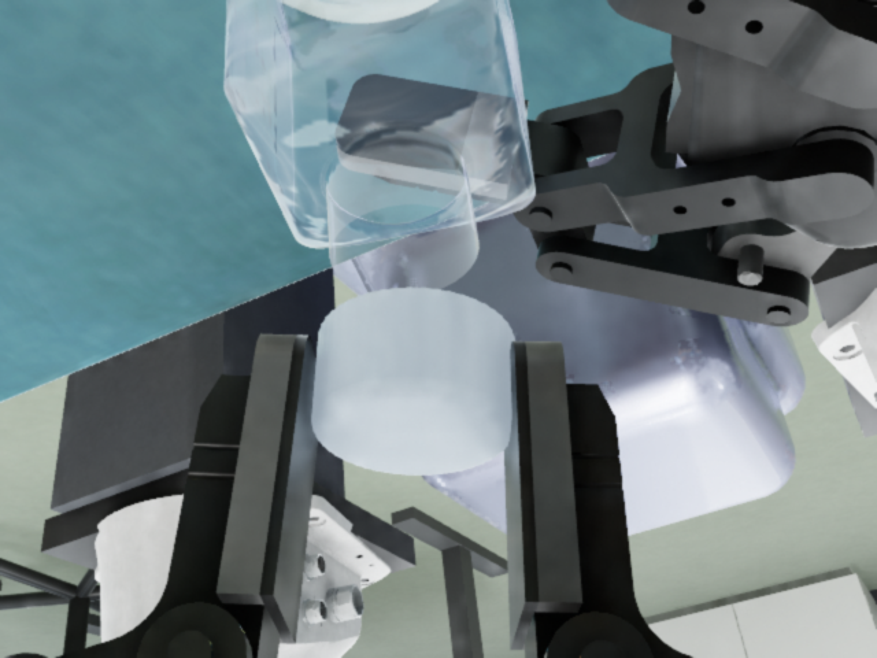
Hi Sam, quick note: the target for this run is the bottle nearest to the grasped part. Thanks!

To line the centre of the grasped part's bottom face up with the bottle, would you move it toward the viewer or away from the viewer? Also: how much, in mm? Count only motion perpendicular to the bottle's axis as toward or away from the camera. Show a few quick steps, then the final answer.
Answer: Leading end at [416, 341], bottle at [396, 176]
Gap along the axis ≈ 33.8 mm
Pushed straight on, it lands at [398, 174]
Its miss has a component of 1.3 px toward the viewer
Scale that way ≈ 4.06 px/mm
Offset = 1.3 / 4.06 = 0.3 mm
Answer: Away, 0.3 mm

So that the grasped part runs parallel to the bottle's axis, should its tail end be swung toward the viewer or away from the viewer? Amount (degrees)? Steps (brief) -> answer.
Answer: If it were straight, the grasped part would be seen about 57° from end-on
It's seen about 59° from end-on
Its tail end leans 59 - 57 = 2° away from the viewer, so its leading end points toward the viewer
Answer: Toward, 2 degrees

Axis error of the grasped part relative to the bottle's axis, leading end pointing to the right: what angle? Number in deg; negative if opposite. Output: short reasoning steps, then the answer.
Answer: Leading end at [416, 341]
10 mm back along its center line: [414, 400]
If it were straight, that would be at [423, 399]
The difference has a component of 8.6 px to the left
At about 6.95 px/mm, that's 8.6 / 6.95 = 1.2 mm
Its tail end leans asin(1.2 / 10) = 7° that way, so its leading end points to the right
Answer: 7
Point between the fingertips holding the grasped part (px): [410, 407]
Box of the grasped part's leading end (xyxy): [318, 285, 514, 388]
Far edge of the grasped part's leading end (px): [421, 388]
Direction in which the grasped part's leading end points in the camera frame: [0.02, -0.85, 0.53]
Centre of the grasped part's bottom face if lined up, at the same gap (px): [413, 343]
